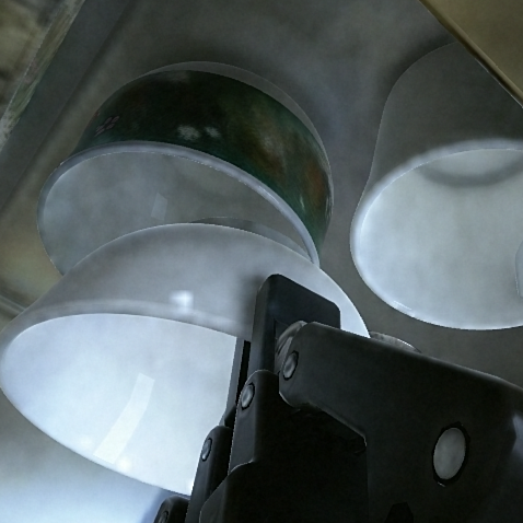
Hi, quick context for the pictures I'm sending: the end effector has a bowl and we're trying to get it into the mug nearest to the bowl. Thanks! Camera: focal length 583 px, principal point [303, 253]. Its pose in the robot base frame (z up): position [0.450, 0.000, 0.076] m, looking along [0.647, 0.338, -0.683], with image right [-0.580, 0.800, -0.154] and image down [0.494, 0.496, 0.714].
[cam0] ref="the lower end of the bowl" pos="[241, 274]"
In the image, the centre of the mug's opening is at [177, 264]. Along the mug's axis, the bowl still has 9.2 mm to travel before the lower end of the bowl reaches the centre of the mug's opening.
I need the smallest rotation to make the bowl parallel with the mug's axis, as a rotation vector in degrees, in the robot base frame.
[0, -2, 0]

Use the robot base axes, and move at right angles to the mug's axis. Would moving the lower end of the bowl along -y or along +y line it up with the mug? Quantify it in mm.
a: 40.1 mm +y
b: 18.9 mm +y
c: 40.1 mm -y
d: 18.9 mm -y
d

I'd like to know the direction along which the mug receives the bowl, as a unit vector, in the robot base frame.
[0.00, 0.00, -1.00]

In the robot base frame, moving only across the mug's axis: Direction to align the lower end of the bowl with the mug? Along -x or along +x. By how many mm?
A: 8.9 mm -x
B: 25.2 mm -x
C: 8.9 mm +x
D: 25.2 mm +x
D

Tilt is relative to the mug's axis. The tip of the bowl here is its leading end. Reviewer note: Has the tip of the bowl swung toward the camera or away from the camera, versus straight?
The tip has swung 1.9° toward the camera.

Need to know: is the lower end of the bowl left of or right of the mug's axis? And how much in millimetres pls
right, 25.2 mm

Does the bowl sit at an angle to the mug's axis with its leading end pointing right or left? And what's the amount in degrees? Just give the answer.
right, 0.4°

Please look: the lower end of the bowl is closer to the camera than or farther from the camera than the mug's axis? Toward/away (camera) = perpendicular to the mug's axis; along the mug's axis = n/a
closer

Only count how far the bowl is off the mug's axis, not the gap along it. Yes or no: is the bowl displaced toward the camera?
Yes

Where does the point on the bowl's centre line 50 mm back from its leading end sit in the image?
[205, 387]

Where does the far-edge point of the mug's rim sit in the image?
[156, 335]

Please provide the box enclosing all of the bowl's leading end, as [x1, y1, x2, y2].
[162, 215, 320, 322]

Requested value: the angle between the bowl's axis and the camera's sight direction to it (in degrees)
52.2°

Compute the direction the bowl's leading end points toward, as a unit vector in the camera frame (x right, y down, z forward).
[0.17, -0.73, 0.66]

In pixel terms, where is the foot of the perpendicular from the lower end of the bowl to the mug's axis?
[170, 281]

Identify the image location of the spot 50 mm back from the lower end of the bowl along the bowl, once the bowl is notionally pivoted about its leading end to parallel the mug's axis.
[207, 386]

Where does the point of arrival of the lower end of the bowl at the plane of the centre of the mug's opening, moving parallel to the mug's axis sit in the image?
[246, 257]
